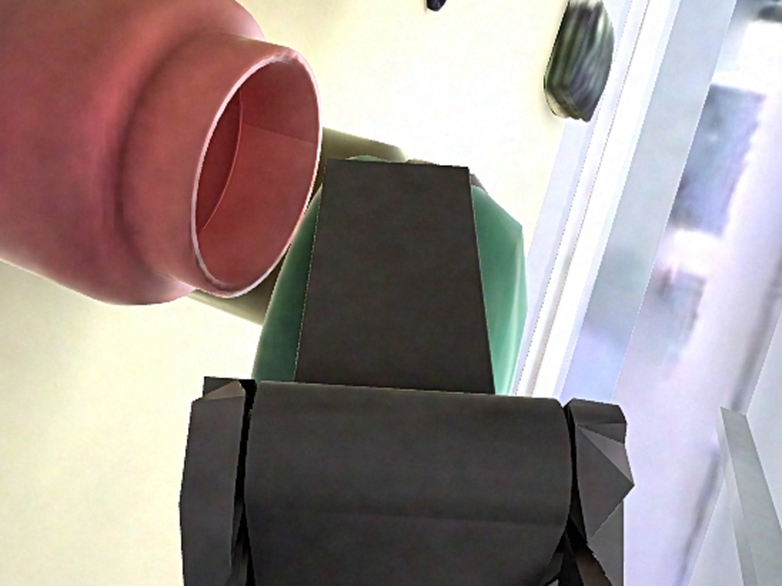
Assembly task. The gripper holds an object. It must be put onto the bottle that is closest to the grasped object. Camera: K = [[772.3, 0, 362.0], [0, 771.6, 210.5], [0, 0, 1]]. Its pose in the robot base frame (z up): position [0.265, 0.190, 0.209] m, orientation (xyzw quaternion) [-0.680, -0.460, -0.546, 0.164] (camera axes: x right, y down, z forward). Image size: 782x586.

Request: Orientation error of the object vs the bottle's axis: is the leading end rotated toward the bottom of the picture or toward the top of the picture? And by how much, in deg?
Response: 3.5 degrees down
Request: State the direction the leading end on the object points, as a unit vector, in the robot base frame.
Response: [-0.04, -0.13, -0.99]
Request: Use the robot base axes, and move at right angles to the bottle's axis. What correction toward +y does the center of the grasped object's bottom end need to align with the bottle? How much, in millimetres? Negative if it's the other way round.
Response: 20
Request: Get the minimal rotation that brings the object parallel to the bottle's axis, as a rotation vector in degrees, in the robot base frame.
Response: [8, -2, 0]
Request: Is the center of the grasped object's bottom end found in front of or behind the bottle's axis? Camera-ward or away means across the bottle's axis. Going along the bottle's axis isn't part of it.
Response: In front
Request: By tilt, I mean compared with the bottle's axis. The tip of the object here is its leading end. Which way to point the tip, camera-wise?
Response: Away from the camera.
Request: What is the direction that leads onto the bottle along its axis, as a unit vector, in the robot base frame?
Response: [0.00, 0.00, -1.00]
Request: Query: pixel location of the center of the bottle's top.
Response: (262, 175)
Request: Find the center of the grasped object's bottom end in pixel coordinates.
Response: (316, 327)
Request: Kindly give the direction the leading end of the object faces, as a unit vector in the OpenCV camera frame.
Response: [-0.94, -0.24, 0.23]
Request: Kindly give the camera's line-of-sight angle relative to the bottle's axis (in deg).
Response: 61.8
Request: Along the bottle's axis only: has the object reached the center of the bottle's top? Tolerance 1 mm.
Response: No
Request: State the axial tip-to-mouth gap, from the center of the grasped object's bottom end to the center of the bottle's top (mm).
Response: 25
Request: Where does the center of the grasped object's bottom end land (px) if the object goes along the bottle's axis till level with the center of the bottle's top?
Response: (217, 290)
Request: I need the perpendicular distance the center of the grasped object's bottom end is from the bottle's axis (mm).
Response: 27
